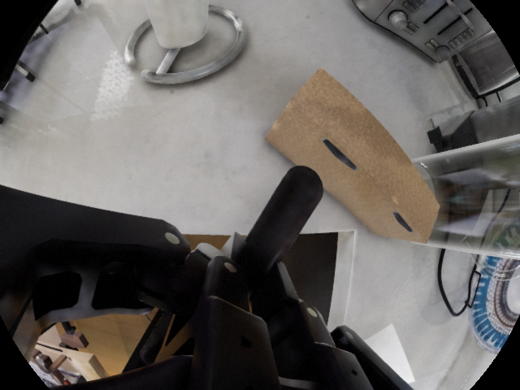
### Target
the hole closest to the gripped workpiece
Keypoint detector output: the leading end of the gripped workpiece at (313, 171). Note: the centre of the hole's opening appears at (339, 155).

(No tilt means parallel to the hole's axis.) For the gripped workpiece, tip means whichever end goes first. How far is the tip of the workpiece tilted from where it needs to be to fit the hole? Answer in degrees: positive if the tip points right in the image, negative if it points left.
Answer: -3°
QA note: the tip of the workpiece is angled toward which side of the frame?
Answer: Left
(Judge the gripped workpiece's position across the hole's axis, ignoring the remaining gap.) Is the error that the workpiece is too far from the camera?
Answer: No
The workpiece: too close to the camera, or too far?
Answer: Too close
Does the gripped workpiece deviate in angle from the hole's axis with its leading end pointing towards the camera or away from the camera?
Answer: Away
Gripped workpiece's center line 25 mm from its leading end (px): (291, 206)
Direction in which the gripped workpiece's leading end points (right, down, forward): [0.55, -0.80, 0.24]
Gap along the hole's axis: 21.3 mm
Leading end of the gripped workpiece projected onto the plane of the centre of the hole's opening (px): (330, 144)
